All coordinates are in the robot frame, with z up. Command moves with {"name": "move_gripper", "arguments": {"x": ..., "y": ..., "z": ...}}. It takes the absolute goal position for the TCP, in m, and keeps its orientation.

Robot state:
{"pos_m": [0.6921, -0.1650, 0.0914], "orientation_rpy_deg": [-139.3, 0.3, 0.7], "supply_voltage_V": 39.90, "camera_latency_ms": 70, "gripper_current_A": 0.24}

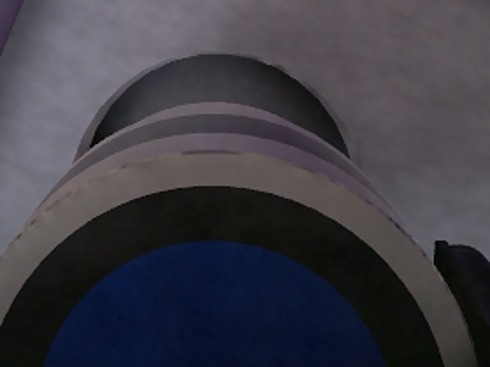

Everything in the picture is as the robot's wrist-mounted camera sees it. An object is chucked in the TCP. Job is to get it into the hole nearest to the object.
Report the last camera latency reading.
70 ms
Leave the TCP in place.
{"name": "move_gripper", "arguments": {"x": 0.6921, "y": -0.1650, "z": 0.0914}}
